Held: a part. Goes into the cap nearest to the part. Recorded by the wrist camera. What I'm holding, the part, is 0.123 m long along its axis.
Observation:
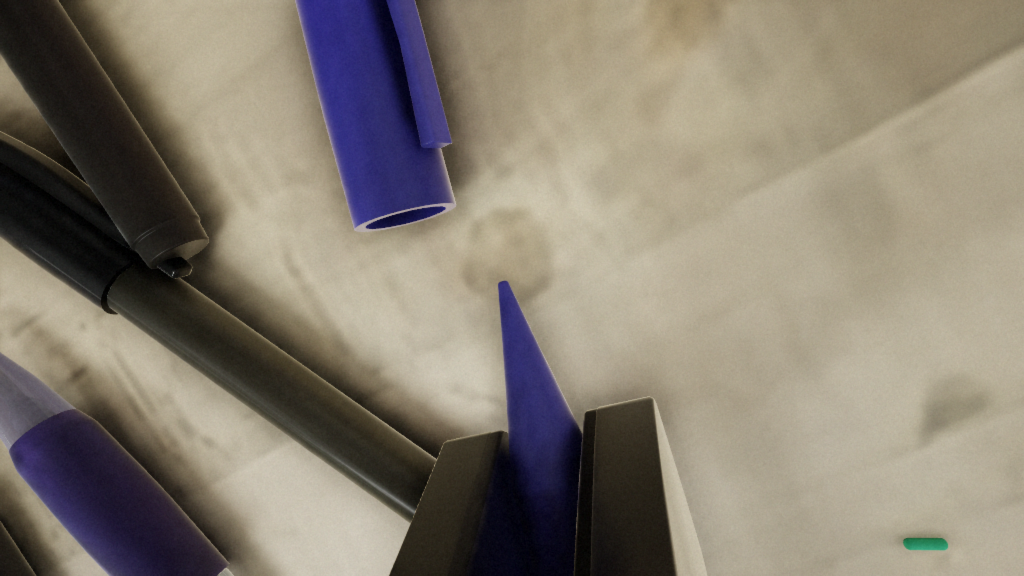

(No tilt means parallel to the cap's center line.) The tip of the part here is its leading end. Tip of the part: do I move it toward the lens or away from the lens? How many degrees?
Toward the lens, 6°
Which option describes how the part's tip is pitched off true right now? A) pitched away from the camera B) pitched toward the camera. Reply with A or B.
A
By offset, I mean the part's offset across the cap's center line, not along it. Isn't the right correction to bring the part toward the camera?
No
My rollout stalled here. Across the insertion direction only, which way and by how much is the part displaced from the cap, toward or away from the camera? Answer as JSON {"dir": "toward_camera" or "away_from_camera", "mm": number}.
{"dir": "toward_camera", "mm": 8.1}
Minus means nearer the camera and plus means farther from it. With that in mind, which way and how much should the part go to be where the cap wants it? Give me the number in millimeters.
+8.1 mm
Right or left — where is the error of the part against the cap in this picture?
Right
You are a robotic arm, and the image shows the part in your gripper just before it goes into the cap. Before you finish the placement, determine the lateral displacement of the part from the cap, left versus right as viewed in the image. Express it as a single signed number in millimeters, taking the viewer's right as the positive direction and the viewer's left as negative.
+8.2 mm
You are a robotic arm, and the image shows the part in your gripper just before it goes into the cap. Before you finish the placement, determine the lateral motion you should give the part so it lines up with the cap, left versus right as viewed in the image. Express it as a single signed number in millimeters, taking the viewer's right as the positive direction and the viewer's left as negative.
-8.2 mm
